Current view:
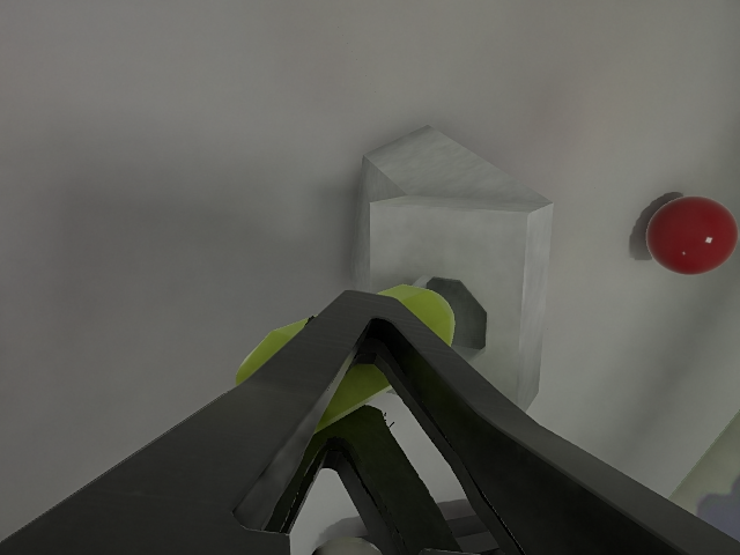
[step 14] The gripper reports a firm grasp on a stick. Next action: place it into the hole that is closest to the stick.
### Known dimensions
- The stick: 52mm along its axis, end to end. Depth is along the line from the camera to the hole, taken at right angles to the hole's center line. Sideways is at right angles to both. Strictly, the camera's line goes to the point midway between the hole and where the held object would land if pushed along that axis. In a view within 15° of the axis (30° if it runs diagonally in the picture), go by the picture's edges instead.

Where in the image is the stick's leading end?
x=432, y=317
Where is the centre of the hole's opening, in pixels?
x=439, y=324
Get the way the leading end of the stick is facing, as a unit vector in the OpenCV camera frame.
[0.65, -0.21, 0.73]
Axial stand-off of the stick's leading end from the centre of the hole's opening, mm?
1 mm
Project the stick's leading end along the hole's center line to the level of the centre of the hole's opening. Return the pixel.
x=434, y=316
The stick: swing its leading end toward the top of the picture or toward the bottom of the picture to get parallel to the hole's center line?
up
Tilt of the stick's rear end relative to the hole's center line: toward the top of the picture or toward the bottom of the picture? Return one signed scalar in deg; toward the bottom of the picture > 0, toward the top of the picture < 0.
-5
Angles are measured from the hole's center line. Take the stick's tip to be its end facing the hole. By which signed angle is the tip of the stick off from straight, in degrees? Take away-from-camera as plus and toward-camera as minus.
-7°
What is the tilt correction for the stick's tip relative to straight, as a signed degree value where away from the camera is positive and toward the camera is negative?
+7°
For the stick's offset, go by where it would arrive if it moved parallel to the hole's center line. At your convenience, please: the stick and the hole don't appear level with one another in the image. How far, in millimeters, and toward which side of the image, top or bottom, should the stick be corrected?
Toward the bottom, 2 mm
